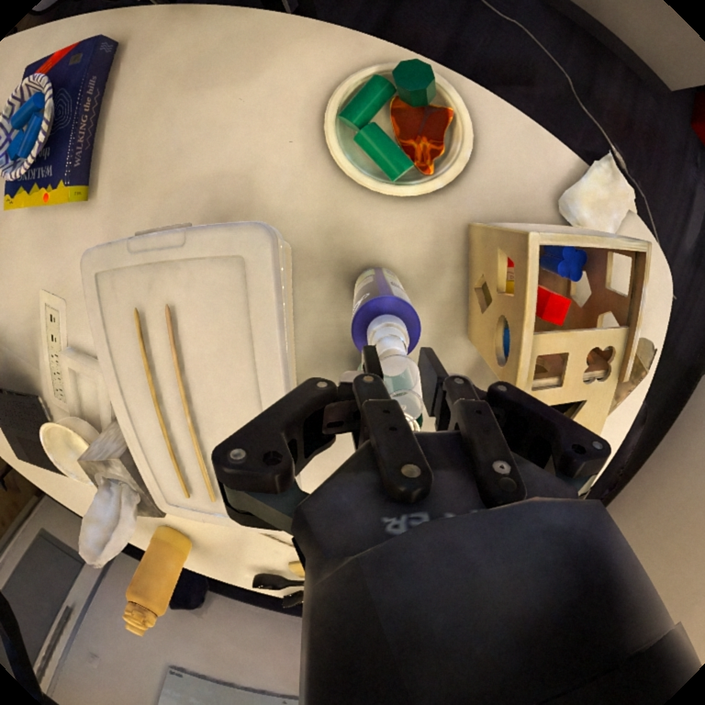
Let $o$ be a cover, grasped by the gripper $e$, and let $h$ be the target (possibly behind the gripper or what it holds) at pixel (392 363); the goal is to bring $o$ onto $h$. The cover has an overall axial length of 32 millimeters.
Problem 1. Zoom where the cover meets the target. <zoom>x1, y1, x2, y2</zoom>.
<zoom>340, 330, 440, 430</zoom>
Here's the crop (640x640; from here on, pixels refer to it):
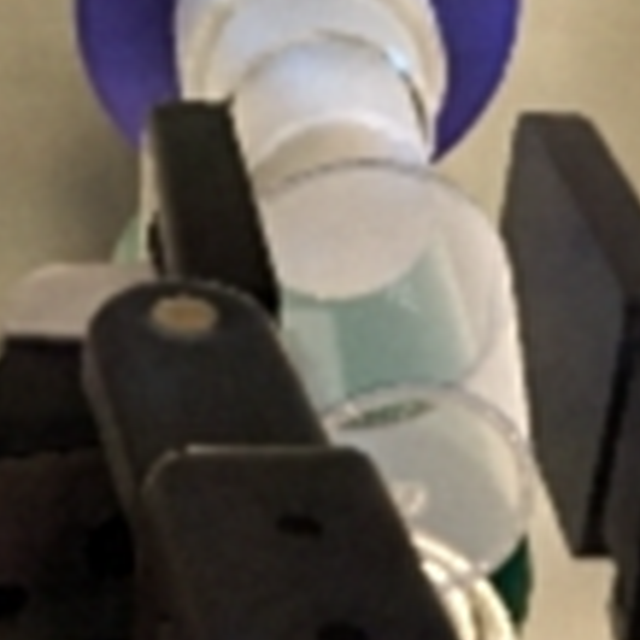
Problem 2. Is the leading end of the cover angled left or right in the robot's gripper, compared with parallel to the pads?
Right
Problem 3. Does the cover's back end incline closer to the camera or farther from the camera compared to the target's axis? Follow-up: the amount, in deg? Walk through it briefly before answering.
If it were straight, the cover would be seen about 29° from end-on
It's seen about 28° from end-on
Its back end leans 29 - 28 = 1° closer to the camera, so its leading end points farther from the camera
Answer: Closer, 1 deg
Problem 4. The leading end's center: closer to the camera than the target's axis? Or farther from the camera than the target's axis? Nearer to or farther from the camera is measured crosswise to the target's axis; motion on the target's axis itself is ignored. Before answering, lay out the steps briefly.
Leading end at [358, 297], target at [340, 214]
Gap along the axis ≈ 10.1 mm
Pushed straight on, it lands at [347, 242]
Its miss has a component of 29.6 px farther from the camera
Scale that way ≈ 10.1 px/mm
Offset = 29.6 / 10.1 = 2.9 mm
Answer: Farther
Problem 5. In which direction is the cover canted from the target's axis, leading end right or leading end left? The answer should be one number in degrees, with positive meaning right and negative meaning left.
-1
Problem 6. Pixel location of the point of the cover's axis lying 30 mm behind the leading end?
[405, 489]
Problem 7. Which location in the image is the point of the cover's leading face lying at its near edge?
[331, 159]
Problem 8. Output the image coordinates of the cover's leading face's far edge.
[383, 425]
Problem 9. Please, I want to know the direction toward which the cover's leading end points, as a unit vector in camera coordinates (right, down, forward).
[0.01, -0.40, 0.92]
